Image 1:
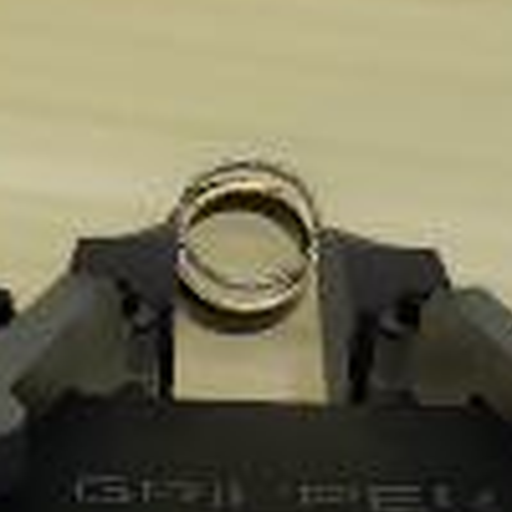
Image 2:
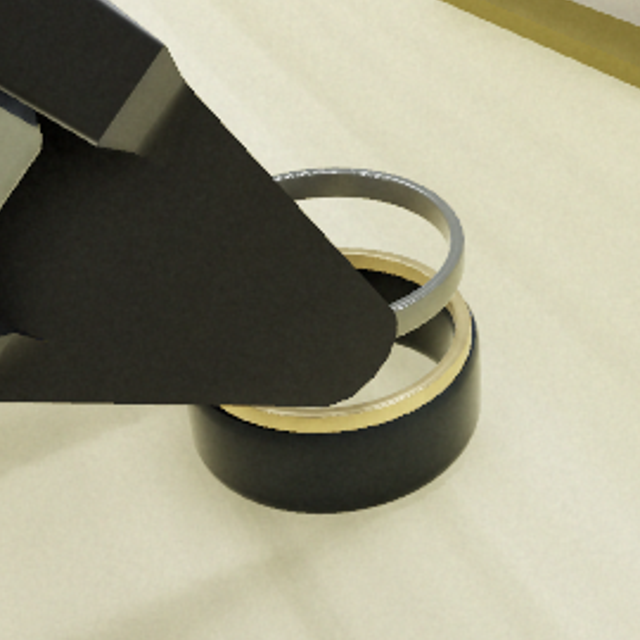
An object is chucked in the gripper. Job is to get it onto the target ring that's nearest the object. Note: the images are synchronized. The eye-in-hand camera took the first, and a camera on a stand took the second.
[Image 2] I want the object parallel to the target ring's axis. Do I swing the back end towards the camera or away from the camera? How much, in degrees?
away, 1°
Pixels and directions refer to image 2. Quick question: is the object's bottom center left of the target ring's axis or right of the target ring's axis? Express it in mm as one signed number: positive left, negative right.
0.1
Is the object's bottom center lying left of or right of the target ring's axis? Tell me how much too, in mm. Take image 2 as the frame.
left, 0.1 mm
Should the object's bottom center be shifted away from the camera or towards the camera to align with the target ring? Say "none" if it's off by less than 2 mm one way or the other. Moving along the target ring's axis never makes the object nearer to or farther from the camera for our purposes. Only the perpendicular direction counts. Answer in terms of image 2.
none
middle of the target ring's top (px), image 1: (246,242)
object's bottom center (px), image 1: (247,227)
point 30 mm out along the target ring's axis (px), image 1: (252,141)
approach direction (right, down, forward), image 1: [0.06, 0.57, 0.82]
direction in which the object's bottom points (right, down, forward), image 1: [0.03, 0.56, 0.83]
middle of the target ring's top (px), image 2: (330,322)
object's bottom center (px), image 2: (322,267)
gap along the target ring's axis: 5.0 mm
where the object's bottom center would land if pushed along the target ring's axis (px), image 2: (328,322)
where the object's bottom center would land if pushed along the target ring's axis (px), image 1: (246,242)
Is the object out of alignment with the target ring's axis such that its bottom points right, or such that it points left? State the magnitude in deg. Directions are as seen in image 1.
left, 1°
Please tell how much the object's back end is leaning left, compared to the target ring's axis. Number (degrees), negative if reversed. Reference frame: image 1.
-1
